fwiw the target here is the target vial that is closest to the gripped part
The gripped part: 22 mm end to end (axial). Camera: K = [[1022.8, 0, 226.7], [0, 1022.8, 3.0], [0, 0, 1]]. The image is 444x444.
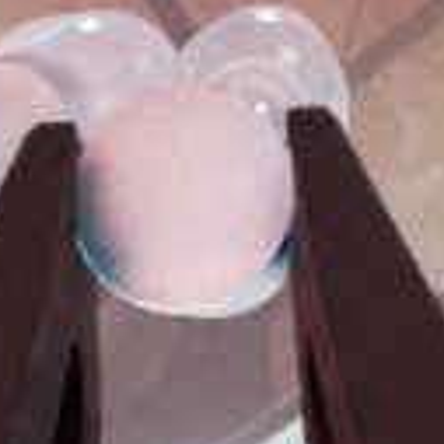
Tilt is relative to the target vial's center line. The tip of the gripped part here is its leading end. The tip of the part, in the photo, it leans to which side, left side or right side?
right
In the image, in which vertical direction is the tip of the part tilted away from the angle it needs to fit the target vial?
Down
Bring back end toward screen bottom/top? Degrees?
Toward screen bottom, 20°
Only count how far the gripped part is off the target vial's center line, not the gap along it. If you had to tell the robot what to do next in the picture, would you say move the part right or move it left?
I'd say move it right.
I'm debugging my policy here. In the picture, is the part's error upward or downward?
Downward
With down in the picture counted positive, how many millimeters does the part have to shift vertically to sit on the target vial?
-6.4 mm
